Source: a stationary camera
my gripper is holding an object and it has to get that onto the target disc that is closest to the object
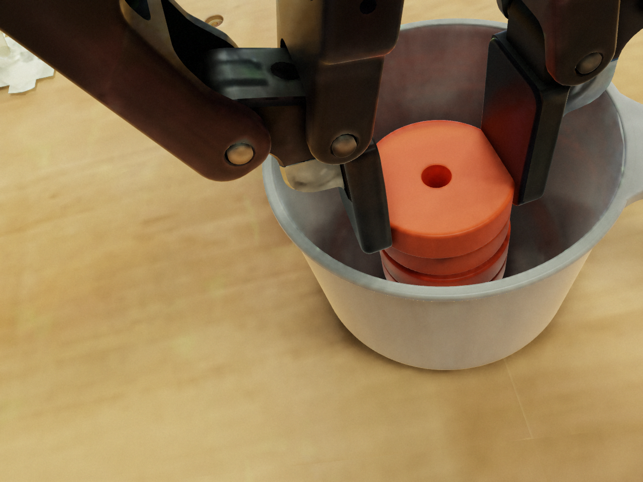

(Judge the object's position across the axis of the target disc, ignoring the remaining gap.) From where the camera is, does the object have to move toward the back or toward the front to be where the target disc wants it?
back
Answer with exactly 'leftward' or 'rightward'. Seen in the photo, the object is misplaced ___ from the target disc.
leftward
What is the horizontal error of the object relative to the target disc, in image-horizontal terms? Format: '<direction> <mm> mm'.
left 1.1 mm
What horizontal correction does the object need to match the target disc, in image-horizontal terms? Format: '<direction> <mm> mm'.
right 1.1 mm
